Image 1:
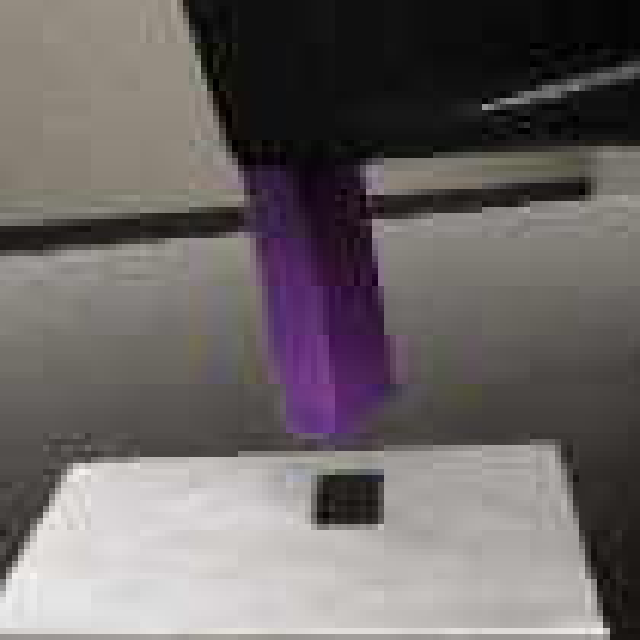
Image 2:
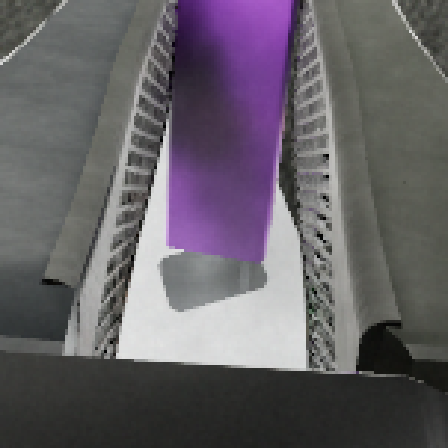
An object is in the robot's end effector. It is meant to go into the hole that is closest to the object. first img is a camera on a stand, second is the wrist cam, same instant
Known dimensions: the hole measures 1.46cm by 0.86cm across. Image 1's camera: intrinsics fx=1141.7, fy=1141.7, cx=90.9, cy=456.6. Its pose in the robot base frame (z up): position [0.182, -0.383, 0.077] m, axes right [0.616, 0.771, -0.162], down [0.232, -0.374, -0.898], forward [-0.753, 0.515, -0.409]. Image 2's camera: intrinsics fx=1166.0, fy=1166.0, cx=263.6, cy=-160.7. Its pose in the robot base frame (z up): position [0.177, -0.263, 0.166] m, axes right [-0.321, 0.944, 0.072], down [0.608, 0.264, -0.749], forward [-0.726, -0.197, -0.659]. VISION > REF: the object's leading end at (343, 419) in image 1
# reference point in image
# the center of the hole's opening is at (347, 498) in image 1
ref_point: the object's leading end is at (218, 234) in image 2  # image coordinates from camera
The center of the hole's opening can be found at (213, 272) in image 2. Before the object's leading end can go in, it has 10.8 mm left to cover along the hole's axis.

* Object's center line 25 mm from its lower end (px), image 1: (309, 217)
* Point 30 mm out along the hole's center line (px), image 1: (328, 266)
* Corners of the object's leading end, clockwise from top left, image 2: (174, 202), (272, 218), (264, 268), (162, 251)
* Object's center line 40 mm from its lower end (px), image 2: (234, 29)
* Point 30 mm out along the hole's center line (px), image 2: (223, 153)
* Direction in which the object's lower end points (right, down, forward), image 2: [-0.07, 0.80, 0.59]
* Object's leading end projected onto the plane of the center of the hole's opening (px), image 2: (215, 273)
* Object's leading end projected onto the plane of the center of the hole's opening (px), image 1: (349, 497)
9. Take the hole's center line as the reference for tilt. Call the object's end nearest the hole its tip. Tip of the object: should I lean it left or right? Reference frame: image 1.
Left.
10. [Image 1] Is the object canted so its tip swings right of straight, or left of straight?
Right
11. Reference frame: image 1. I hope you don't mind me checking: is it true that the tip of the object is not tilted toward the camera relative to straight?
No
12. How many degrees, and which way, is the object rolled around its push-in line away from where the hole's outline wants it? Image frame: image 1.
27° clockwise.
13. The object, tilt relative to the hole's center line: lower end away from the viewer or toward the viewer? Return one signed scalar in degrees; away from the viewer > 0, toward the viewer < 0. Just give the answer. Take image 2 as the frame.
-5
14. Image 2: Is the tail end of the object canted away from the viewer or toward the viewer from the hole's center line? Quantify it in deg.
Away, 5°
